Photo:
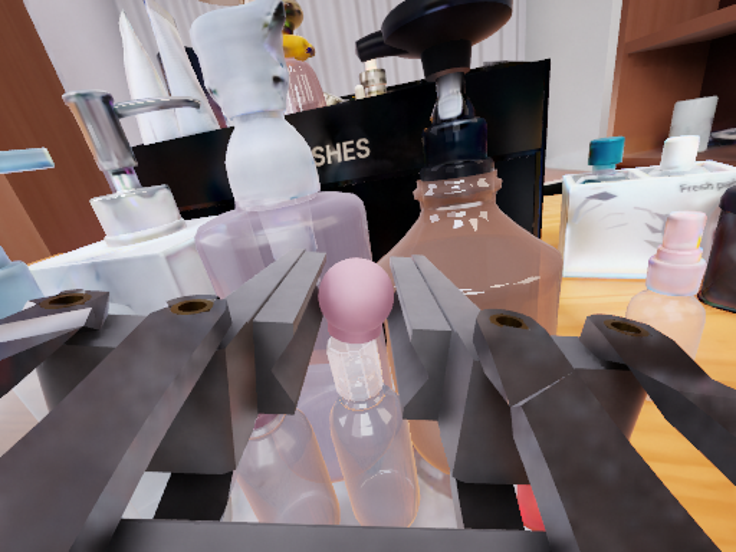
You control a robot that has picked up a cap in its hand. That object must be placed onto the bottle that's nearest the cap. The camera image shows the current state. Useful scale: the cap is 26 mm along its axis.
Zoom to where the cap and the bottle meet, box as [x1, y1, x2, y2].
[300, 210, 450, 360]
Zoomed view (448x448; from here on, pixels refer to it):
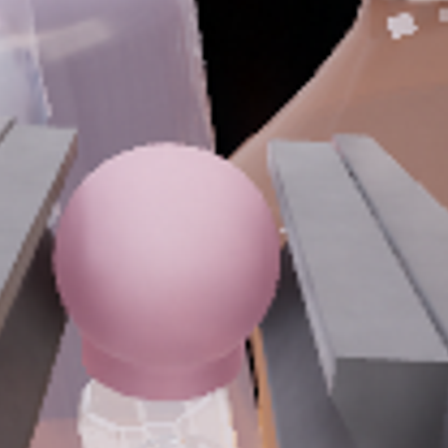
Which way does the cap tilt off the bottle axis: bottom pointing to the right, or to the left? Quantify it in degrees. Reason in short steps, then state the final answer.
Bottom at (162,354)
20 mm back along its center line: (170,200)
If it were straight, that would be at (129,200)
The difference has a component of 40.0 px to the right
At about 9.1 px/mm, that's 40.0 / 9.1 = 4.4 mm
Its rear end leans asin(4.4 / 20) = 13° that way, so its bottom points to the left
Final answer: left, 13°
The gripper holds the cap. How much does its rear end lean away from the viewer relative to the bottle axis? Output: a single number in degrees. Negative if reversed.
-3
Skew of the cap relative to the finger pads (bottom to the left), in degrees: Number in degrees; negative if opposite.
0
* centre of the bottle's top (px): (151,386)
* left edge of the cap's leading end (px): (80,357)
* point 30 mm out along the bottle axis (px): (100,155)
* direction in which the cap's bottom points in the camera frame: [-0.06, 0.91, 0.41]
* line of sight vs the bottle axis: 57°
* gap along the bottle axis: 4.3 mm
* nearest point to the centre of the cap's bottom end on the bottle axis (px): (144,356)
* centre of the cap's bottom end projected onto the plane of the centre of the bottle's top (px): (168,384)
